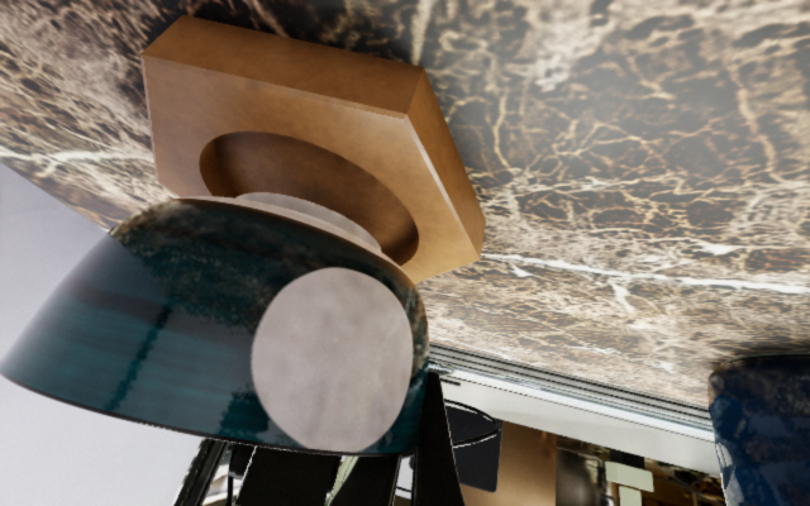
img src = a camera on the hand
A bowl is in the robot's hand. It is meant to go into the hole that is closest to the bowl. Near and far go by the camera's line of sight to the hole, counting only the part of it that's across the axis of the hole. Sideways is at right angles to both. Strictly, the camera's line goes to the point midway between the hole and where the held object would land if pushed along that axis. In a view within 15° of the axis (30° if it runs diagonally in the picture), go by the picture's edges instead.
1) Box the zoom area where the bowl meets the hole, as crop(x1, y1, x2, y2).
crop(60, 30, 510, 480)
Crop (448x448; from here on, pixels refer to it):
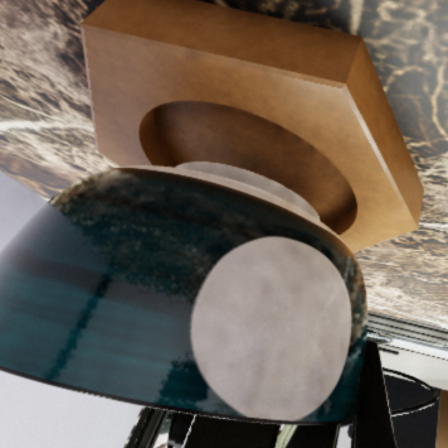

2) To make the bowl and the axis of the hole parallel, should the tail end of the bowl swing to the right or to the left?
Left

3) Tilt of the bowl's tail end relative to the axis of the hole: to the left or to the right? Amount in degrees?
Right, 3°

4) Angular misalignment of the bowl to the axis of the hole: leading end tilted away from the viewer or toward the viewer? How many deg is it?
Toward, 5°

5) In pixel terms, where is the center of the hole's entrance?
(252, 189)

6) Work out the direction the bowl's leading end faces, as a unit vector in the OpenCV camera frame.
[0.22, -0.90, 0.37]

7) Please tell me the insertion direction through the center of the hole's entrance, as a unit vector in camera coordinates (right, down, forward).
[0.24, -0.85, 0.47]

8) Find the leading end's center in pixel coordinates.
(249, 203)

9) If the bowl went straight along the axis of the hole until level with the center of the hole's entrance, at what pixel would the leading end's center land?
(252, 195)

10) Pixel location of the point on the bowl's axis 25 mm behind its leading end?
(227, 262)

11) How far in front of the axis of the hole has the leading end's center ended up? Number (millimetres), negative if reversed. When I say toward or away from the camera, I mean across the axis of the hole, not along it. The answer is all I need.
-5

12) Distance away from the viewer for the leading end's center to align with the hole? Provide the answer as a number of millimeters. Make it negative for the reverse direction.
-5

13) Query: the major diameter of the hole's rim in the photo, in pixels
234 px

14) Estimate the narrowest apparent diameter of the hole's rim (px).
108 px
